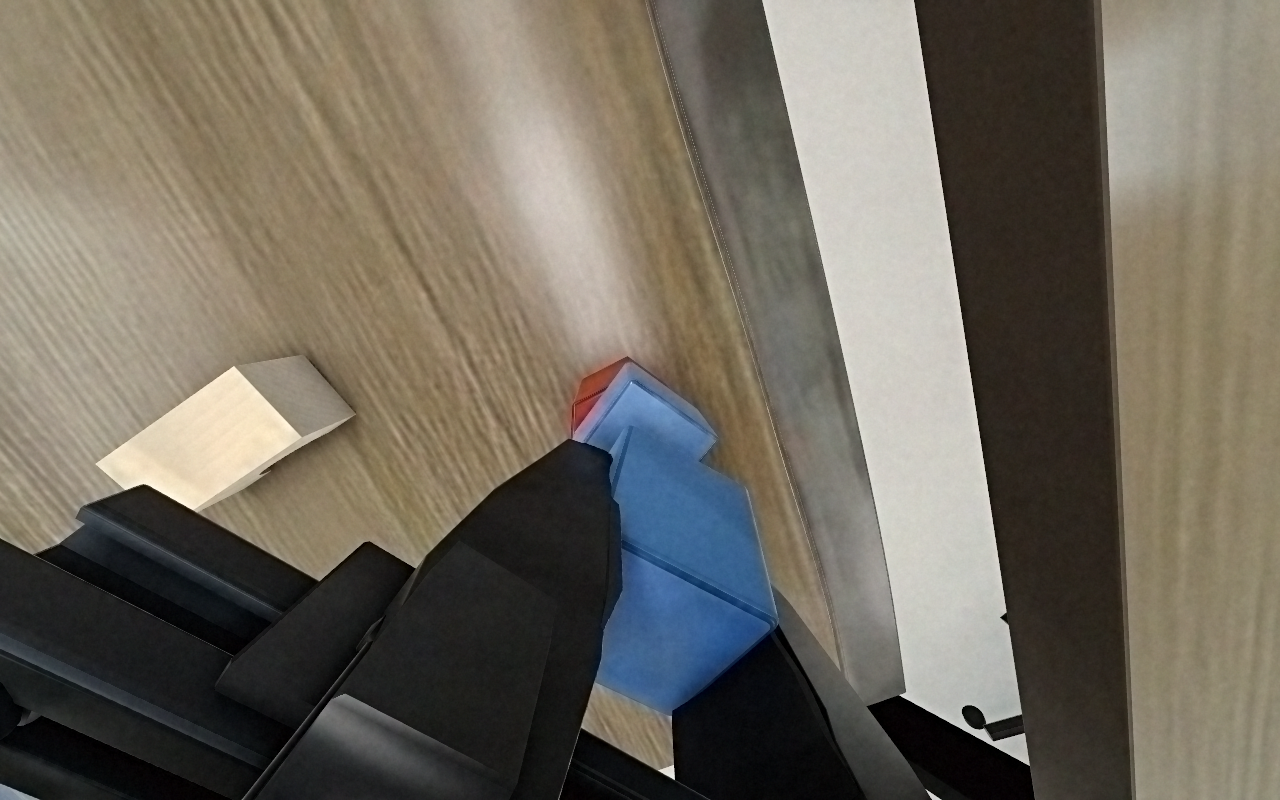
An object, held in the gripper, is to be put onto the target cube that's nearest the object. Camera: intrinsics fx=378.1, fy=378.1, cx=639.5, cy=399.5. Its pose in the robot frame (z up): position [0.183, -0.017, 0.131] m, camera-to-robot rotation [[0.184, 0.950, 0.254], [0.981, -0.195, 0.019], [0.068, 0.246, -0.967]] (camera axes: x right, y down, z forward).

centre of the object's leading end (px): (654, 506)
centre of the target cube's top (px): (641, 454)
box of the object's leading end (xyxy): [566, 421, 752, 576]
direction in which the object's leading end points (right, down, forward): [0.11, -0.39, 0.91]
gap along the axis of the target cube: 15.5 mm
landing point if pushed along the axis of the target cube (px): (648, 474)
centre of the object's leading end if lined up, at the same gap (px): (646, 482)

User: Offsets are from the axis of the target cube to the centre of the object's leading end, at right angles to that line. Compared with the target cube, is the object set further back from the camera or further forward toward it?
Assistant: Further back

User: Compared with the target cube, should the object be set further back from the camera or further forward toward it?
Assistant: Further forward

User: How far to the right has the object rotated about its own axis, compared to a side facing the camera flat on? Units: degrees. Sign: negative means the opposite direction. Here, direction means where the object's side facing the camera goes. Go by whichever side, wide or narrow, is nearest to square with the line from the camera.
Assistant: 25

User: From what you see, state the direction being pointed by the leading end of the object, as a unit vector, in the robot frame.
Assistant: [-0.12, 0.21, -0.97]

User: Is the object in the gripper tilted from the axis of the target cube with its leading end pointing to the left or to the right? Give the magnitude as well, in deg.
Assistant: right, 12°

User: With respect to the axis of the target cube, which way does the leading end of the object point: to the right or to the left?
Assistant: right

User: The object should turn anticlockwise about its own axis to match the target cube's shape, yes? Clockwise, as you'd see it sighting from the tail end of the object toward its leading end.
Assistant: no

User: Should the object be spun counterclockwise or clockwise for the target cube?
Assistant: Clockwise

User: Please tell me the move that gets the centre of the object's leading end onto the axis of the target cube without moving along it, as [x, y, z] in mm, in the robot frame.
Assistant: [-5.8, -0.7, 0.0]

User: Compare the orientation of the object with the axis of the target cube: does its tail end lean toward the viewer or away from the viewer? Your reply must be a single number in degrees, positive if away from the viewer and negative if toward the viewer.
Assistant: 7

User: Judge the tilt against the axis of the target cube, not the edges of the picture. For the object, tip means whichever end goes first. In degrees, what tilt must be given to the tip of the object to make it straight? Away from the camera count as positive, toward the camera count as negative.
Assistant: +7°

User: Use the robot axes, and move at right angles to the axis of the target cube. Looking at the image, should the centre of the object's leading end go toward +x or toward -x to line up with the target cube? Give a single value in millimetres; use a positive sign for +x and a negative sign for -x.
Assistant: -5.8

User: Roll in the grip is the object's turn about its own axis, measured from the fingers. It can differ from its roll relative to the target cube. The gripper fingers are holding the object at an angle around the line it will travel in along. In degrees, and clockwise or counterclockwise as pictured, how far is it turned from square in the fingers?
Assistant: 8 degrees, counterclockwise
